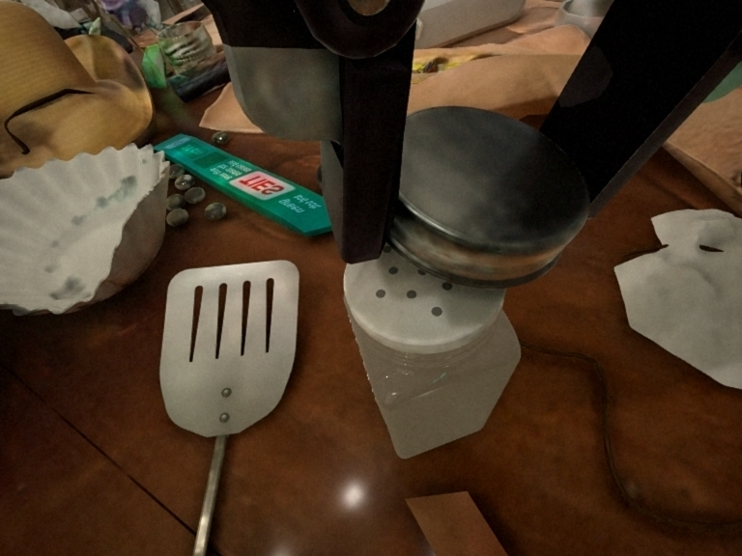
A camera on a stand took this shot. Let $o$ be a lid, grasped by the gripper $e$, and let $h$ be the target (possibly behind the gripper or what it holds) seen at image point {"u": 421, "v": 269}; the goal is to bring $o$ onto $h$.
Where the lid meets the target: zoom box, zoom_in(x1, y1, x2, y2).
zoom_in(260, 30, 630, 400)
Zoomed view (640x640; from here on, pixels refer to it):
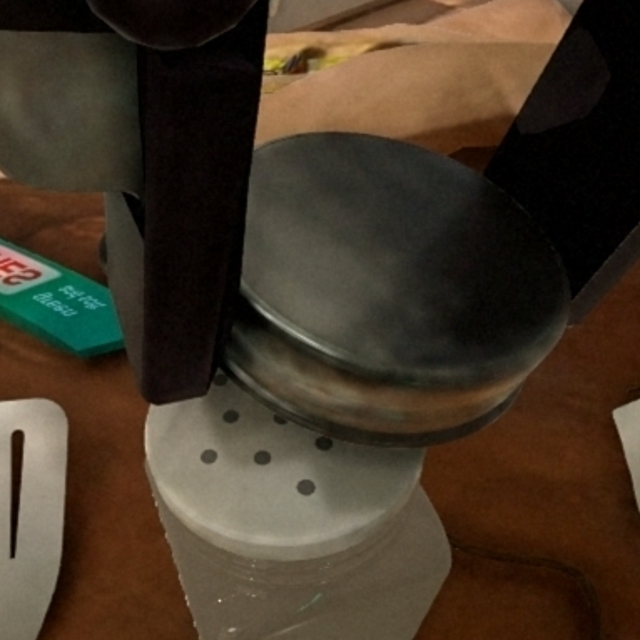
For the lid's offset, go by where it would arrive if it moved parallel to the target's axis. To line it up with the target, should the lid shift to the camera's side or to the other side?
the camera's side
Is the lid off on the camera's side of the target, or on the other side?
the other side
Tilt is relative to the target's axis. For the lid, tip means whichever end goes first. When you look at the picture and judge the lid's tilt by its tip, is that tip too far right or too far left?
The tip is too far left.
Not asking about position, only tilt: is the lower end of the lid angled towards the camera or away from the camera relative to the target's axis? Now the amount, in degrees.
Away, 1°
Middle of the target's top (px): (280, 414)
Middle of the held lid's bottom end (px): (354, 304)
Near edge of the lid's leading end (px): (355, 447)
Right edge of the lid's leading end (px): (523, 335)
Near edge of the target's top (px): (269, 543)
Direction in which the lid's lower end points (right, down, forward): [-0.11, 0.55, 0.83]
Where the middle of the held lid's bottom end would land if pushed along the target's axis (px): (348, 363)
